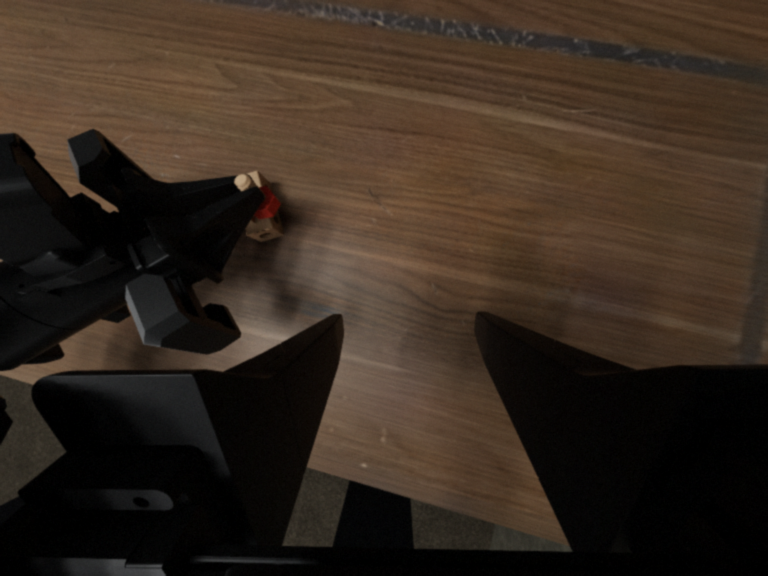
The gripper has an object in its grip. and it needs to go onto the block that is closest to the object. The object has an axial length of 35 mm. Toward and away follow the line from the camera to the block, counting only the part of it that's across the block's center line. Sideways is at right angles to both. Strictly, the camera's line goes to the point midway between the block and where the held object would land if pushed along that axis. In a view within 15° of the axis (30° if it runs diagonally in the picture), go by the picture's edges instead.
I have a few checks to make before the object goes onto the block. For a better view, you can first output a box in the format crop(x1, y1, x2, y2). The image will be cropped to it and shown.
crop(190, 120, 330, 260)
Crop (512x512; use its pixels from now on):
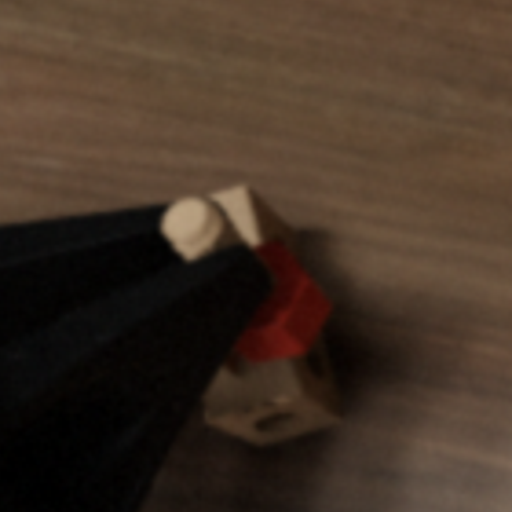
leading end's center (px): [280, 318]
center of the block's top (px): [225, 302]
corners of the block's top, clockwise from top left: [150, 211], [245, 181], [302, 395], [206, 424]
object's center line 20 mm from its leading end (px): [231, 265]
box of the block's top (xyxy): [150, 181, 302, 424]
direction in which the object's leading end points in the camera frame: [0.11, 0.29, 0.95]
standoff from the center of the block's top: 15.3 mm
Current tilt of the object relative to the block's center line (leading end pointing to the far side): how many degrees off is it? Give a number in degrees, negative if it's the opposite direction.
-11
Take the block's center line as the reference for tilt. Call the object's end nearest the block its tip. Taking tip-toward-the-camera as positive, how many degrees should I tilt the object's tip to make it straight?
-11 degrees
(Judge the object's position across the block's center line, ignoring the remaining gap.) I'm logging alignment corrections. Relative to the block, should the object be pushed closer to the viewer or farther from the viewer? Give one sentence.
It should be pushed farther from the viewer.
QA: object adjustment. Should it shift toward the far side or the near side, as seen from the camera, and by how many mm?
Far side, 24.7 mm
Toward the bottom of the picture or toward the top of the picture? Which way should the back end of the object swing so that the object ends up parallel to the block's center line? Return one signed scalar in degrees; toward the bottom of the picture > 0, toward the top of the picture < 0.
9
